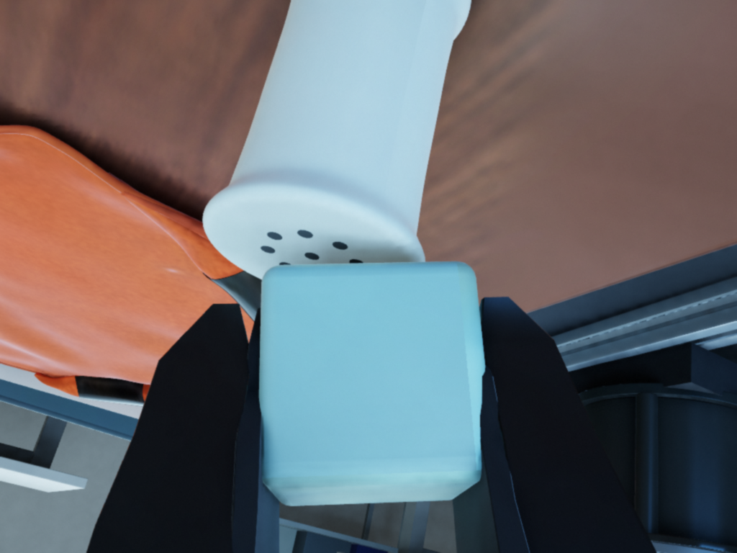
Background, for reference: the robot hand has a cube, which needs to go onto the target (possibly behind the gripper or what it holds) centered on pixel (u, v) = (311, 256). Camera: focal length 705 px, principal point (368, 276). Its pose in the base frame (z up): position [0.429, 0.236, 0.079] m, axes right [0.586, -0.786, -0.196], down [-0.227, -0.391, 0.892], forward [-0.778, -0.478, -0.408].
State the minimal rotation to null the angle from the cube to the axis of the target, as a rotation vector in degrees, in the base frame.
[-12, -7, 0]
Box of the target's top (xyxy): [200, 194, 423, 303]
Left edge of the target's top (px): (199, 229)
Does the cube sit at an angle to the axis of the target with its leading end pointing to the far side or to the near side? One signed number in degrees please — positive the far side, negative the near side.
0
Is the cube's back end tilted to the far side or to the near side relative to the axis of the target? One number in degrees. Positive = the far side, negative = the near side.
0
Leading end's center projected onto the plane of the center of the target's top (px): (370, 274)
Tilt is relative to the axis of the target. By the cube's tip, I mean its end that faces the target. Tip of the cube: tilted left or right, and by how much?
Left by 14°
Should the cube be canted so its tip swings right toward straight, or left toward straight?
Right
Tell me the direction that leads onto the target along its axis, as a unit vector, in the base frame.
[0.00, 0.00, -1.00]
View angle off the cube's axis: 69°
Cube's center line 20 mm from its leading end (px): (372, 451)
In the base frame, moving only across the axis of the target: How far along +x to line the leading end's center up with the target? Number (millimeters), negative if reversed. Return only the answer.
-3
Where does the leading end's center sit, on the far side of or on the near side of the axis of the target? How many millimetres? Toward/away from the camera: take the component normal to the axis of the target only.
Far side, 1 mm
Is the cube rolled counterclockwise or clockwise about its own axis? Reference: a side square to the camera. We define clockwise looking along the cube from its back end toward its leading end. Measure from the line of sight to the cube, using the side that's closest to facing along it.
Clockwise
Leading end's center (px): (366, 296)
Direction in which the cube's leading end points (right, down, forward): [-0.04, -0.92, 0.39]
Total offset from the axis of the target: 8 mm
